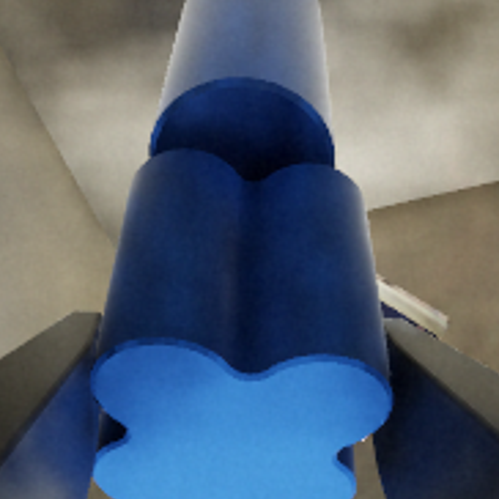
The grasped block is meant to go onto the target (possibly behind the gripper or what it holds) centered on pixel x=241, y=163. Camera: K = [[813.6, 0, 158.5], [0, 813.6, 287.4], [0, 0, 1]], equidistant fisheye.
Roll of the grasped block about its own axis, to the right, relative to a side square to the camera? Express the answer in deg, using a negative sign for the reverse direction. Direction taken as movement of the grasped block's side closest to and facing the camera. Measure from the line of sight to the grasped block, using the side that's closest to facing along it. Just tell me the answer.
6

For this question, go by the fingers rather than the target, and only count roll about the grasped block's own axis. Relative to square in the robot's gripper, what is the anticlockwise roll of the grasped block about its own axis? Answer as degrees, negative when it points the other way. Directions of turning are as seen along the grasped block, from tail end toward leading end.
-3

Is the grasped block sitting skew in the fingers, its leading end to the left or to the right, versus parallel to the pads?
Right

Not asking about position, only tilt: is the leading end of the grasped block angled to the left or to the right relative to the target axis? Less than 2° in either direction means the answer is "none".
none

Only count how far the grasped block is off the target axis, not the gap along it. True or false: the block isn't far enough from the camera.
False

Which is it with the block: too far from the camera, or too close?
Too far from the camera, 14.0 mm.

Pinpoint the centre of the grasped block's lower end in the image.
(240, 248)

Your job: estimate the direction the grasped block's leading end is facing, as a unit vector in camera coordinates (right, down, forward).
[0.10, -0.68, 0.73]

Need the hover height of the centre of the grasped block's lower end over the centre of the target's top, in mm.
3.5

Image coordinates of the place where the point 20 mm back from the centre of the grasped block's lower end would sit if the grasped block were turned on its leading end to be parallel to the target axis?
(233, 338)

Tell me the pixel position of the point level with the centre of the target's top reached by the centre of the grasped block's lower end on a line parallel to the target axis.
(241, 234)
